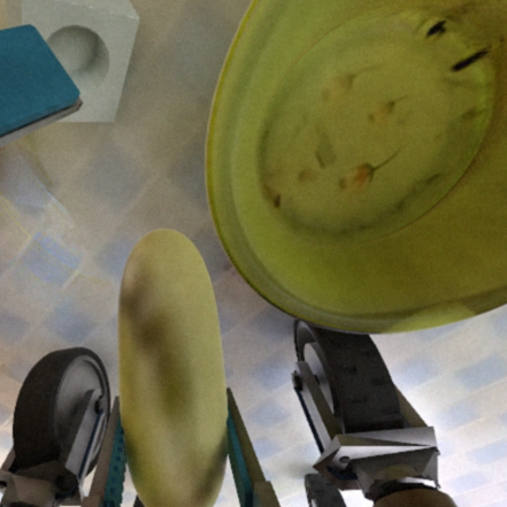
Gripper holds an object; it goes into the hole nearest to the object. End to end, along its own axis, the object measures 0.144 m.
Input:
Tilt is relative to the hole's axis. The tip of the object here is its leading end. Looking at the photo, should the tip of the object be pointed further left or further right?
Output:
It should be pointed further left.
